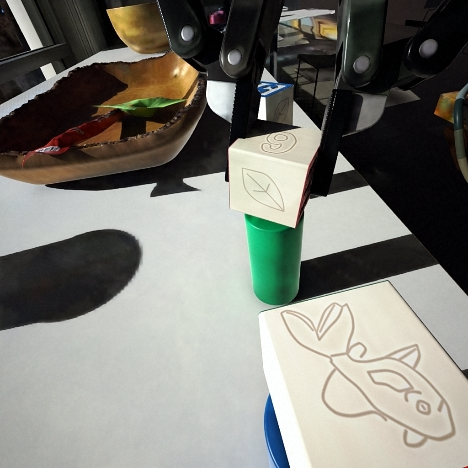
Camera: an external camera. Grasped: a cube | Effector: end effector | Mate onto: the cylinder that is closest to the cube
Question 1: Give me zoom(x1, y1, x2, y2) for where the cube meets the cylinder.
zoom(200, 130, 360, 290)
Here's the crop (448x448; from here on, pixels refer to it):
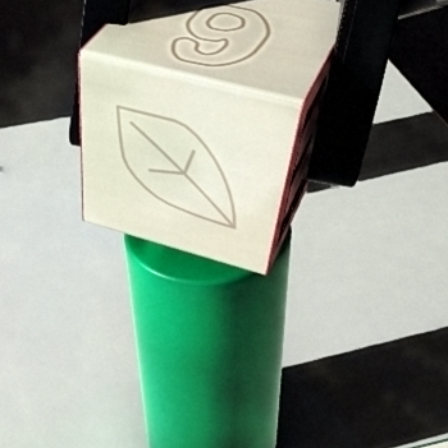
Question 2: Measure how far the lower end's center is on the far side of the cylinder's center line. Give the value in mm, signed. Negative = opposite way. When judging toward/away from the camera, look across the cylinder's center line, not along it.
0.2
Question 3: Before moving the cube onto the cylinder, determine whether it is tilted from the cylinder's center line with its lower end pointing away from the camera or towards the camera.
away
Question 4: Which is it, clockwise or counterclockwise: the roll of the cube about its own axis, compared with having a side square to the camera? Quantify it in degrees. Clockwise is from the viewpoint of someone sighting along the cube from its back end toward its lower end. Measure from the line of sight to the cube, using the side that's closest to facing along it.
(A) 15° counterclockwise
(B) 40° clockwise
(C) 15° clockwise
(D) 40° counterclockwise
C
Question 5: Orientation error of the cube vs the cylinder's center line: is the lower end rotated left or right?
left
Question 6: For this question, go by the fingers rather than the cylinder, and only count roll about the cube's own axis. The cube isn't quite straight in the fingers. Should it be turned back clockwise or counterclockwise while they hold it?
It should be turned back counterclockwise, 10 degrees.
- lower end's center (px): (203, 196)
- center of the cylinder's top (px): (206, 226)
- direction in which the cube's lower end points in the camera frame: [0.01, 0.70, 0.72]
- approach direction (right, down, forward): [0.11, 0.74, 0.66]
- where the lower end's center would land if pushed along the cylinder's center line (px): (203, 225)
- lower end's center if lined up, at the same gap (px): (206, 196)
